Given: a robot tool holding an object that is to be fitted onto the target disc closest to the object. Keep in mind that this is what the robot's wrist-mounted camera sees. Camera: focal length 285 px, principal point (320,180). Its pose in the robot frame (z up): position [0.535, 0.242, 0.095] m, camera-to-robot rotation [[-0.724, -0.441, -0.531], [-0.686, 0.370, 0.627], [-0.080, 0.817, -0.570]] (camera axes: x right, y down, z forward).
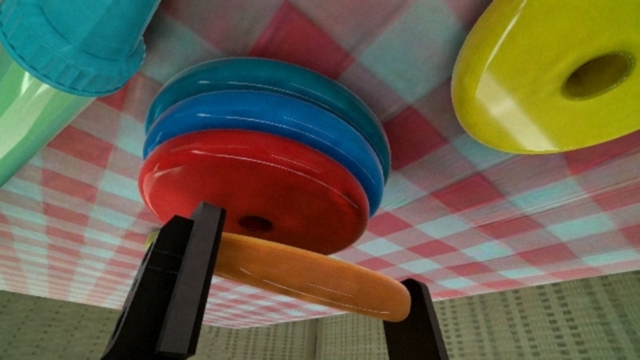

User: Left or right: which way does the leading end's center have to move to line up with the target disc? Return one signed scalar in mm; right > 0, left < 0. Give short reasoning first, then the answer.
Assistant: Leading end at (301,261), target disc at (256,224)
Gap along the axis ≈ 14.0 mm
Pushed straight on, it lands at (304,230)
Its miss has a component of 48.7 px right
Scale that way ≈ 2.29 px/mm
Offset = 48.7 / 2.29 = 21.3 mm
Final answer: -21.3
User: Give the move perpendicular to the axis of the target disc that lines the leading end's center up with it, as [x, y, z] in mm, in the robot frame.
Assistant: [16.8, 13.1, 0.0]
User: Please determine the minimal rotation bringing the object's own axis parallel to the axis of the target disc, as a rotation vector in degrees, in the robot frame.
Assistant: [16, 2, 0]
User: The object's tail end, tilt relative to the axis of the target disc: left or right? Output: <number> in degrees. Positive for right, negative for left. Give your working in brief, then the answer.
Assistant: Leading end at (301,261)
10 mm back along its center line: (294,286)
If it were straight, that would be at (298,286)
The difference has a component of 3.0 px left
At about 2.52 px/mm, that's 3.0 / 2.52 = 1.2 mm
Its tail end leans asin(1.2 / 10) = 7° that way, so its leading end points right
Final answer: -7
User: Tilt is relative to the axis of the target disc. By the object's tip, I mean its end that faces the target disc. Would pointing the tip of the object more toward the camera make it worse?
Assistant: Yes
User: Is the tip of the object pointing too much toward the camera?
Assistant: Yes
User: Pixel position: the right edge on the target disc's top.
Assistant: (359,240)
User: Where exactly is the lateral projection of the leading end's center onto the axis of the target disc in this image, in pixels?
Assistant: (249,255)
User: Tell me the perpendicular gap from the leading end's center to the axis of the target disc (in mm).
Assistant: 21.3 mm
